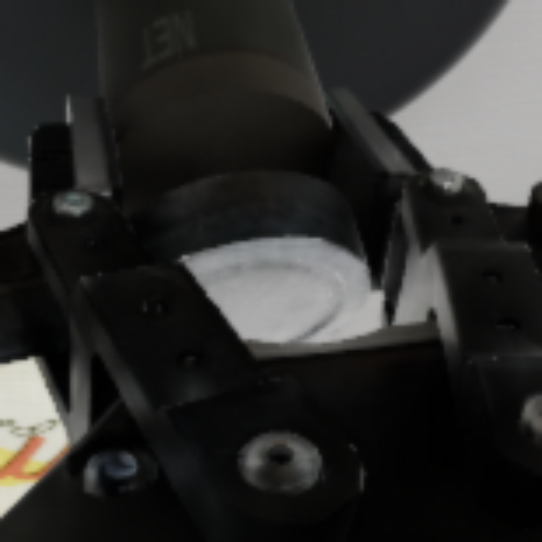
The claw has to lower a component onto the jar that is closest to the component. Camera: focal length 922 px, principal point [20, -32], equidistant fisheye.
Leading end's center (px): [231, 247]
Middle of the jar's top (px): [224, 181]
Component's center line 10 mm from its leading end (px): [241, 299]
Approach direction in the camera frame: [0.03, -0.55, 0.84]
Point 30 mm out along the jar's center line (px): [250, 327]
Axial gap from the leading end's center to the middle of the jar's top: 11.6 mm
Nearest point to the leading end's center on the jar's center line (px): [234, 233]

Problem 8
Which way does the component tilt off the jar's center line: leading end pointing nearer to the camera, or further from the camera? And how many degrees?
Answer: 7 deg nearer

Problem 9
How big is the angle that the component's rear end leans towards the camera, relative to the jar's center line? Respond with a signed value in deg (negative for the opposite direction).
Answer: -7

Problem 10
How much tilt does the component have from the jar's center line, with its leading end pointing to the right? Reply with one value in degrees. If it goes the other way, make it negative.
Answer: -1

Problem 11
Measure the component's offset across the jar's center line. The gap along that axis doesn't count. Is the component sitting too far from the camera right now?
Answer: Yes

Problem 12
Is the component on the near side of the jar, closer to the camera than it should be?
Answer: No
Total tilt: 7 deg
